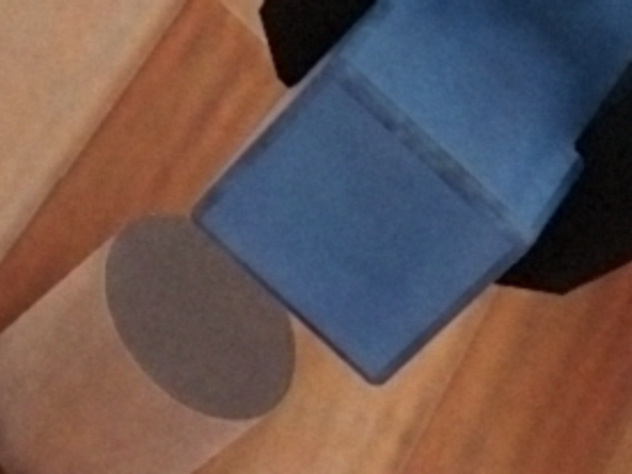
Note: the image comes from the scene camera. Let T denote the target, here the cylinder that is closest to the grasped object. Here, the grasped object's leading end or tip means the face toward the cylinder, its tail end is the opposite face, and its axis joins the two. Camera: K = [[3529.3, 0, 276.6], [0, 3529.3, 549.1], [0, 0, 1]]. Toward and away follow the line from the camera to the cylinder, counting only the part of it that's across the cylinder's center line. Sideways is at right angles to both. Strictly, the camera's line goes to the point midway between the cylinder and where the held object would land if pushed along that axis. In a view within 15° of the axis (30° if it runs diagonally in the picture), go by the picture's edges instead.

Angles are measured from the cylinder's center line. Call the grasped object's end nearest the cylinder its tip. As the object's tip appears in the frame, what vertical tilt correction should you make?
Tip tilted up
